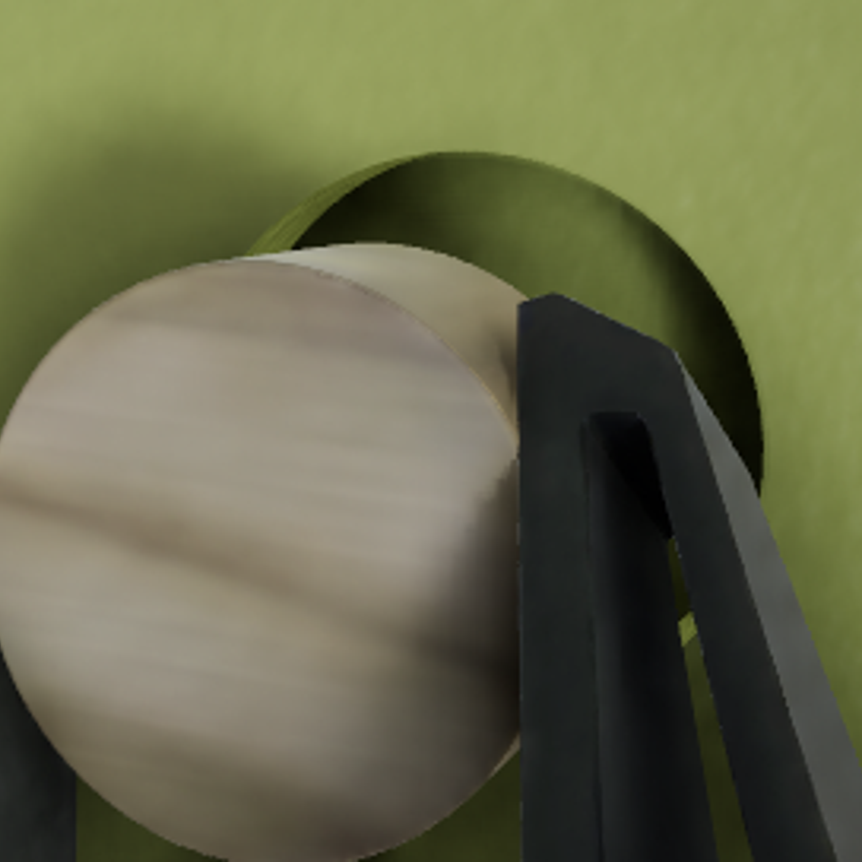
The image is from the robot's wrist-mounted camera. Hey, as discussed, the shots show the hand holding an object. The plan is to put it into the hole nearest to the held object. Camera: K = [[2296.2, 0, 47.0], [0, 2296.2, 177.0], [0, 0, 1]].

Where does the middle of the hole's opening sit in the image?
(462, 438)
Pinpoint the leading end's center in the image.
(376, 504)
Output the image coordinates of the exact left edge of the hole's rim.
(187, 423)
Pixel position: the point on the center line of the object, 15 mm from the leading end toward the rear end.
(292, 544)
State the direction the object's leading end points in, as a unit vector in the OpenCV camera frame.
[0.43, -0.02, 0.90]
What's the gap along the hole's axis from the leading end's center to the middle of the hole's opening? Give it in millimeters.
Hard to tell when looking along the axis: probably 0 to 15 mm. A look from the side would settle it.
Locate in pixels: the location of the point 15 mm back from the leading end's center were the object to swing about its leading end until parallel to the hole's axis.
(313, 553)
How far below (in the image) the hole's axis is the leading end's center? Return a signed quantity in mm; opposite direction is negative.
+2.7
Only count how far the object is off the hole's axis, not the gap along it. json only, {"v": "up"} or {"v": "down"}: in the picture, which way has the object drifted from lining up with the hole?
{"v": "down"}
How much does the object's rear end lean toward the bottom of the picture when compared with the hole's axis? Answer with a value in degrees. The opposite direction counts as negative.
-1.4
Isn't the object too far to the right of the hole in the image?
No
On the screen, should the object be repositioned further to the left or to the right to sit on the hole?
It should be repositioned further to the right.
